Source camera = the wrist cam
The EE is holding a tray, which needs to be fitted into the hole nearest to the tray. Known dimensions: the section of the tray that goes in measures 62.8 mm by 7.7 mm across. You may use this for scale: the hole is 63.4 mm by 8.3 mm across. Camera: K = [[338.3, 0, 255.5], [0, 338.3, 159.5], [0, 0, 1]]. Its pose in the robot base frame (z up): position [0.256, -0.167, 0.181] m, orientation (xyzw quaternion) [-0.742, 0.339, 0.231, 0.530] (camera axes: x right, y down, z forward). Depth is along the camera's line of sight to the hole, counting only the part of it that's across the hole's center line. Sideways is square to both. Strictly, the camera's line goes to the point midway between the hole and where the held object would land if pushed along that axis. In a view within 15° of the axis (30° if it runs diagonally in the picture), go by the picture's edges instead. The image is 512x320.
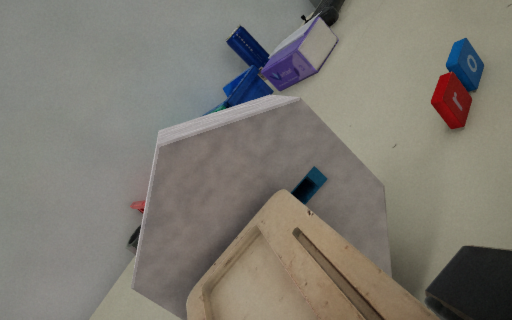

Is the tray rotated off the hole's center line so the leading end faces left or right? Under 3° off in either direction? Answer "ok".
ok
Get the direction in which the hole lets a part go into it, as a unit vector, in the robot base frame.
[0.00, 1.00, 0.00]
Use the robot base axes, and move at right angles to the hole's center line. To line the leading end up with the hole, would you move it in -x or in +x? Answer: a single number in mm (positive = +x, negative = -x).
11
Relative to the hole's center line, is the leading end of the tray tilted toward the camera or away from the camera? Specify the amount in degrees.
1° away
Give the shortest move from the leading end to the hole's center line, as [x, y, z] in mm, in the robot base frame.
[10.8, 0.0, -9.0]
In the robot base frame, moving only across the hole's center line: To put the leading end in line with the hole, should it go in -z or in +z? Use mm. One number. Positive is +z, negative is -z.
-9
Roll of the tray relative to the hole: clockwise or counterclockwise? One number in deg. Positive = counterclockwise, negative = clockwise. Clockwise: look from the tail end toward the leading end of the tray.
1
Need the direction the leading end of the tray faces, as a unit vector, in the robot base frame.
[0.00, 1.00, -0.02]
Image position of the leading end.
(239,245)
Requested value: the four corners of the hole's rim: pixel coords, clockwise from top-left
(307,175), (318,187), (227,290), (214,281)
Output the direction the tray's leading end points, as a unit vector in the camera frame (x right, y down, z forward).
[-0.24, -0.19, 0.95]
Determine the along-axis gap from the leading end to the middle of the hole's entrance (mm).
5
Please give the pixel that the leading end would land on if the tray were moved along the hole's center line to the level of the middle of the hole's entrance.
(237,240)
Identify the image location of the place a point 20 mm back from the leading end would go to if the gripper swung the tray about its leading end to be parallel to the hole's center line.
(250,269)
